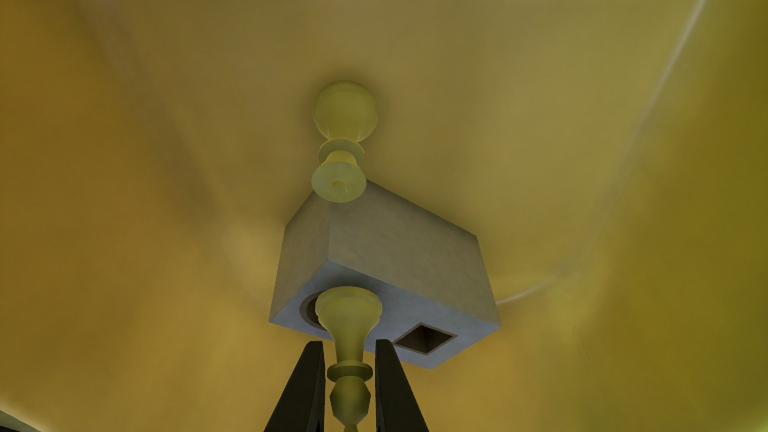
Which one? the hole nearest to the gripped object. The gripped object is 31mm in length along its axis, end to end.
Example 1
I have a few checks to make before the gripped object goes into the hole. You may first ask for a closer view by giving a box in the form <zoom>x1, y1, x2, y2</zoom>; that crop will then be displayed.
<zoom>190, 122, 500, 432</zoom>
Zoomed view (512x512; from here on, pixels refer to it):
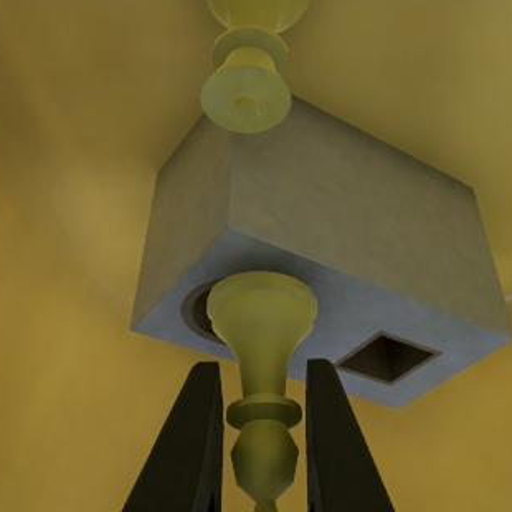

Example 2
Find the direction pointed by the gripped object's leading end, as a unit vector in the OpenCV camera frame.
[-0.05, -0.71, 0.71]

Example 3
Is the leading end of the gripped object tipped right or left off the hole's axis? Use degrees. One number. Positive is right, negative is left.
0

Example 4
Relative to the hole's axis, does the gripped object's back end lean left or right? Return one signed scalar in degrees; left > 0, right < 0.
0

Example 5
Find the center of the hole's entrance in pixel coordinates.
(249, 314)

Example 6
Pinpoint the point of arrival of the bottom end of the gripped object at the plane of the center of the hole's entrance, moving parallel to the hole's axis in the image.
(263, 285)

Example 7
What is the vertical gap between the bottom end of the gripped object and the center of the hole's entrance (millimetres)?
3 mm

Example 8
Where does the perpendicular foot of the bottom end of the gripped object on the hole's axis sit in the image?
(248, 329)

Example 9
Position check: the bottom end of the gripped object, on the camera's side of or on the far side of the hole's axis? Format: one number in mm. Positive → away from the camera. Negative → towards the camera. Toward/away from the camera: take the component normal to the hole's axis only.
-8

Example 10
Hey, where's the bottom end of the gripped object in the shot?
(262, 300)
